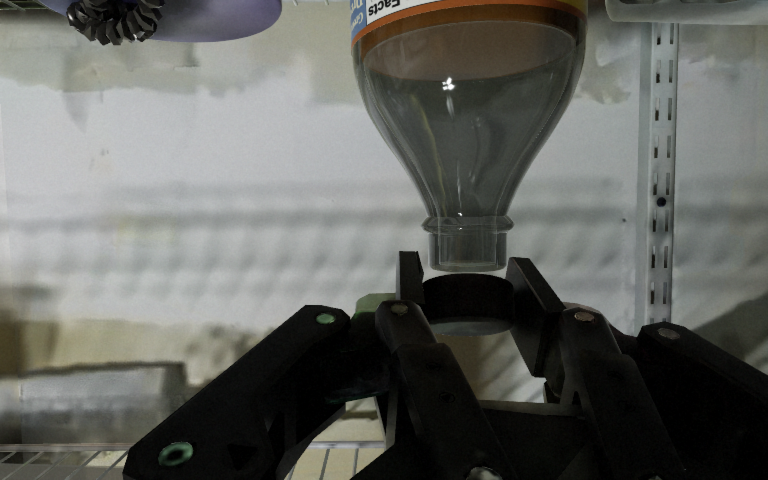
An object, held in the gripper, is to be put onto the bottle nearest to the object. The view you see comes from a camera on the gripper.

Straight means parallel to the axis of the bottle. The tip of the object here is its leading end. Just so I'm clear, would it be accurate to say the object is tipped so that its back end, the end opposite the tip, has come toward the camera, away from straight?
Yes
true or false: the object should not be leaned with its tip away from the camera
true
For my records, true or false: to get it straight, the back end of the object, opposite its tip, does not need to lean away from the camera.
False
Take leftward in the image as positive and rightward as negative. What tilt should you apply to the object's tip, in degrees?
-2°
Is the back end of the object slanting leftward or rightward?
It slants rightward.
